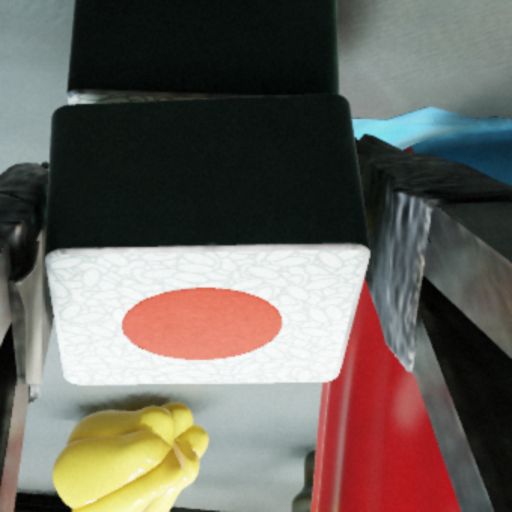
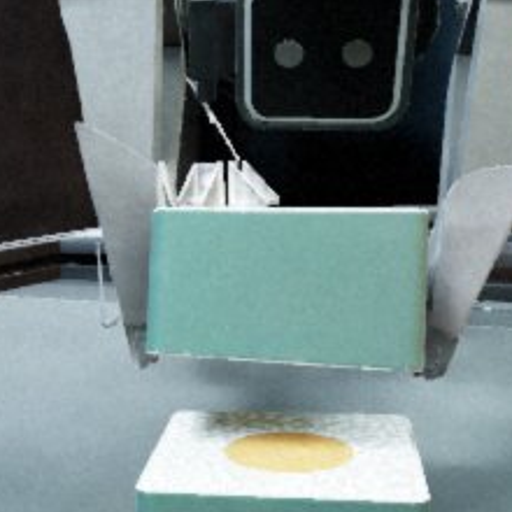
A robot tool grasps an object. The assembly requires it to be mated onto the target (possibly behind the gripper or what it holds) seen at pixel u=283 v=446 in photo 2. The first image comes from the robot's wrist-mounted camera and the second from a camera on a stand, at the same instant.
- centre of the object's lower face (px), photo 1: (196, 181)
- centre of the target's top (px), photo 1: (198, 152)
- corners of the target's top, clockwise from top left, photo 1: (63, 89), (343, 100), (308, 203), (81, 194)
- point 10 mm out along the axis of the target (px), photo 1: (196, 215)
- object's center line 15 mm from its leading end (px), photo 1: (202, 280)
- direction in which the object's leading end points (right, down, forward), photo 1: [-0.04, -0.82, 0.57]
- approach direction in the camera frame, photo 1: [0.04, -0.91, 0.41]
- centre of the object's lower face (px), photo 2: (281, 359)
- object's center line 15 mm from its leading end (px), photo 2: (287, 261)
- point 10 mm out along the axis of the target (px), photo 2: (281, 378)
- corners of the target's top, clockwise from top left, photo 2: (173, 409), (410, 412), (434, 497), (130, 486)
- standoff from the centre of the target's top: 9.9 mm
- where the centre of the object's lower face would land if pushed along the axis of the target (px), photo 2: (283, 421)
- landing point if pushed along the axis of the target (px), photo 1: (198, 115)
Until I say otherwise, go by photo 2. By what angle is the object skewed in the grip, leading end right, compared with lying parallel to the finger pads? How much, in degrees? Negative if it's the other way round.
1
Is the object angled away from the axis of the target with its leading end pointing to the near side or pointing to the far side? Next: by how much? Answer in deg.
11 degrees to the near side
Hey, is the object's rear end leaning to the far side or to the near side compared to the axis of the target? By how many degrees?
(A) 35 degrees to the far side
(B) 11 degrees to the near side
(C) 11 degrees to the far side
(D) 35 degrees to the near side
C
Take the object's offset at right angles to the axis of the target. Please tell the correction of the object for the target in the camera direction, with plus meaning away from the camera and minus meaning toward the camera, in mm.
-12.5 mm
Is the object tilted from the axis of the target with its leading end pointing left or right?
left
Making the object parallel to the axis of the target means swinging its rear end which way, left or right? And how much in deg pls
5 degrees left
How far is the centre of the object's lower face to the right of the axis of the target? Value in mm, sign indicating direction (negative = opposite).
0.2
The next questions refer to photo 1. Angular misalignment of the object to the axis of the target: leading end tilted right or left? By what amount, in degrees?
4 degrees left
